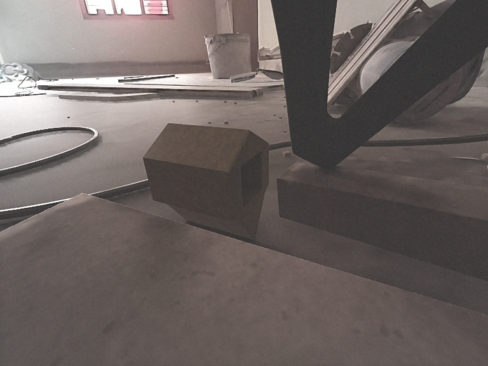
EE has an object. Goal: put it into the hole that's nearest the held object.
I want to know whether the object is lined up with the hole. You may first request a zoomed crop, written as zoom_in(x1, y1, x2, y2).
zoom_in(180, 50, 460, 330)
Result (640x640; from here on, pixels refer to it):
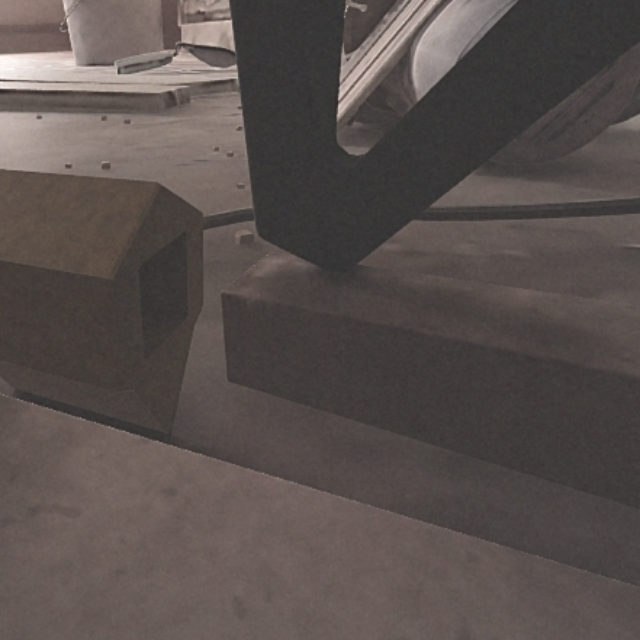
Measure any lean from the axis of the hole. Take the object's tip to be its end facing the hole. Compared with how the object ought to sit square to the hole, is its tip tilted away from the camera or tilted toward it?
Away from the camera
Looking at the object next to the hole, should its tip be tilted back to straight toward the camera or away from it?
Its tip should be tilted back toward the camera.
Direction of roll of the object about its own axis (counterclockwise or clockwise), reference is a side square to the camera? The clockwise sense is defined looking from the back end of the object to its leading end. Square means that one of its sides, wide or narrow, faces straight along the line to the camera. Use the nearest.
counterclockwise
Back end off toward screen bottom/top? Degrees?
Toward screen bottom, 2°
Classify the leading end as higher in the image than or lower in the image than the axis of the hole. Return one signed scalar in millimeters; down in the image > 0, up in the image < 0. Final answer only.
1
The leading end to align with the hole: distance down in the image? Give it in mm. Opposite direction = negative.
-1
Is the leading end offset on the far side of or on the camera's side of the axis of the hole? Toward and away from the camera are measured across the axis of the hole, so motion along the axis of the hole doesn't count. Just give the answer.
far side
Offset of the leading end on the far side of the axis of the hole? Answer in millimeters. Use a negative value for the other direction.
3
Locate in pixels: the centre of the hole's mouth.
(165, 294)
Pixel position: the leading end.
(247, 314)
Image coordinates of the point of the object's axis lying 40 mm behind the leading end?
(553, 383)
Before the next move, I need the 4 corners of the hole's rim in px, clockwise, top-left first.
(138, 266), (186, 230), (188, 316), (144, 362)
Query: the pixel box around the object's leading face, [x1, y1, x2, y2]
[217, 250, 273, 381]
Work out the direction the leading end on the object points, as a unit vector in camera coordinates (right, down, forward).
[-0.78, -0.19, 0.60]
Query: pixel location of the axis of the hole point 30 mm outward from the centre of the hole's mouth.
(358, 328)
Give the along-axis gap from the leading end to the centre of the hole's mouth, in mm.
13 mm
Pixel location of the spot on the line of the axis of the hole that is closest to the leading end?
(243, 307)
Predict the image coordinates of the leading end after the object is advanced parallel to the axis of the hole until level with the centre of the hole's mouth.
(172, 300)
